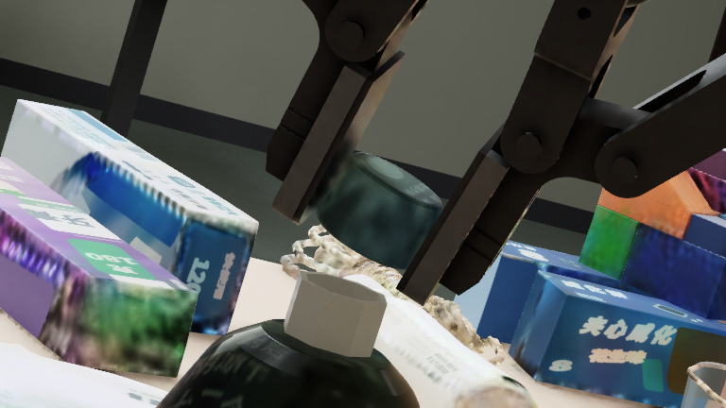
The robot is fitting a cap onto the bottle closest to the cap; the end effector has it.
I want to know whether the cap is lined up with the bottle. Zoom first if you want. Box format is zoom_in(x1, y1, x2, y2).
zoom_in(260, 150, 510, 400)
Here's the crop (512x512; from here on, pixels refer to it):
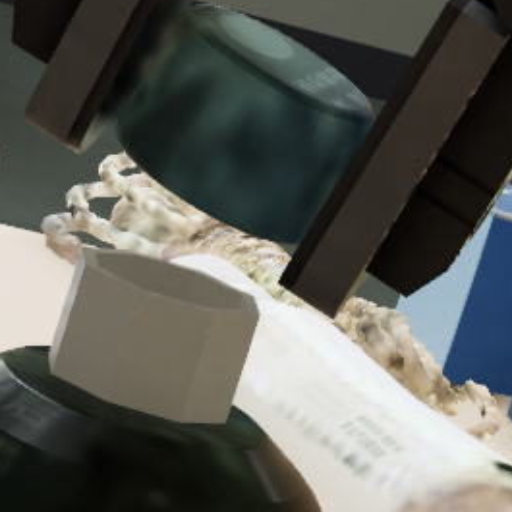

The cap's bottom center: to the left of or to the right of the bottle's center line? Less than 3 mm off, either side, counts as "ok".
ok

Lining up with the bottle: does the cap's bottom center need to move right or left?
Left

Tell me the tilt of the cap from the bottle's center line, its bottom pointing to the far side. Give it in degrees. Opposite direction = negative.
4

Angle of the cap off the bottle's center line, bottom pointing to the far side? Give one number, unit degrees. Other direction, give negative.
4

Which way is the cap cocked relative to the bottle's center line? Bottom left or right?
Left

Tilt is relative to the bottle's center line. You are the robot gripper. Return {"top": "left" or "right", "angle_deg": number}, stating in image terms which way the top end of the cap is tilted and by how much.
{"top": "right", "angle_deg": 12}

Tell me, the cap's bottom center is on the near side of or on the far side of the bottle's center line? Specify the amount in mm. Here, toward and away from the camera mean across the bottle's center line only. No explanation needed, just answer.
Far side, 6.5 mm
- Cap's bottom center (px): [209, 186]
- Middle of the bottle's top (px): [171, 280]
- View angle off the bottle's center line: 78 deg
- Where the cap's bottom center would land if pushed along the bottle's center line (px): [182, 270]
